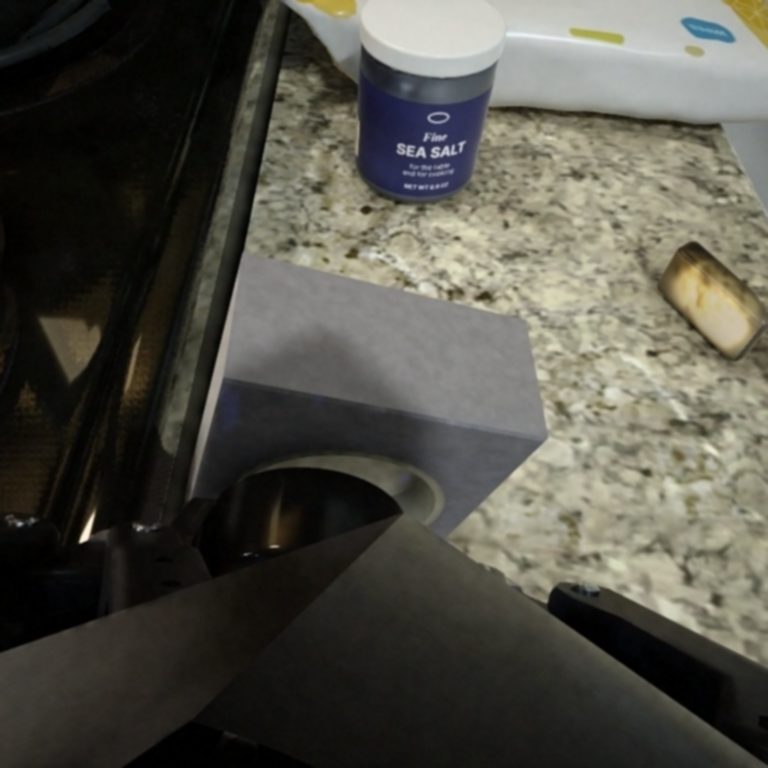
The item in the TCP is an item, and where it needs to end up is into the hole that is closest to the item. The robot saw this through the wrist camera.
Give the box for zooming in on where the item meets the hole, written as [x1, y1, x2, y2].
[120, 250, 560, 690]
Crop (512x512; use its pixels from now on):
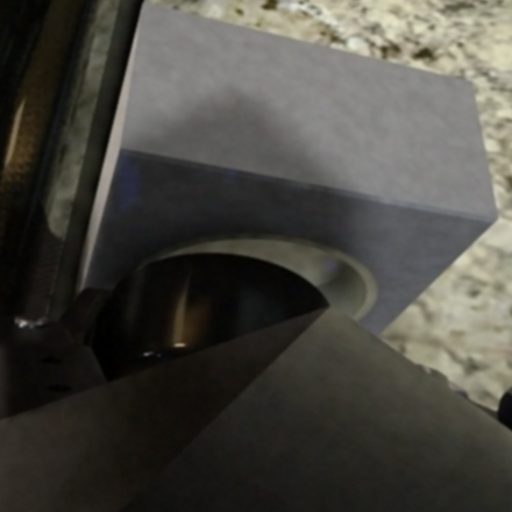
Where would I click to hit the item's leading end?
(221, 320)
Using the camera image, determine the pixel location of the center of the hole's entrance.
(252, 296)
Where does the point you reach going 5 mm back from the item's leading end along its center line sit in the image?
(219, 342)
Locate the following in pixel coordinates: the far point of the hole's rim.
(249, 342)
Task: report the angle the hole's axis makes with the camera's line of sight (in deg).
64°
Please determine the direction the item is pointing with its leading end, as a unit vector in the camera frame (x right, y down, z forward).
[0.01, -0.70, 0.71]
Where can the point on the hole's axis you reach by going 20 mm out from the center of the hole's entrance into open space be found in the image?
(250, 386)
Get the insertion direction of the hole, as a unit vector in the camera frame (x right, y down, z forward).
[-0.02, -0.80, 0.60]
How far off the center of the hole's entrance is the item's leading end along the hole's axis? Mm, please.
9.2 mm
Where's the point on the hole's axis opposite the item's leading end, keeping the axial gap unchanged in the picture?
(251, 336)
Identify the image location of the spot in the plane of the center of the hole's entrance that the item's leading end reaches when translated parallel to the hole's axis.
(223, 280)
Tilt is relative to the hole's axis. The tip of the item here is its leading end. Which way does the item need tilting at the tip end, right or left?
Left
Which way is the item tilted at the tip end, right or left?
Right
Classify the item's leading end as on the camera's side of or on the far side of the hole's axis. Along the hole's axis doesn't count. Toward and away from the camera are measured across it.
Camera's side
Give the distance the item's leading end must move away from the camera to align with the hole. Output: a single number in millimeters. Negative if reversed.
+7.3
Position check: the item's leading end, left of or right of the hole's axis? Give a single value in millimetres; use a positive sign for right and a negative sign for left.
-6.4
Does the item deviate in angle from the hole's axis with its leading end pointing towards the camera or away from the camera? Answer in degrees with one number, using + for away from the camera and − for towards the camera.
+9
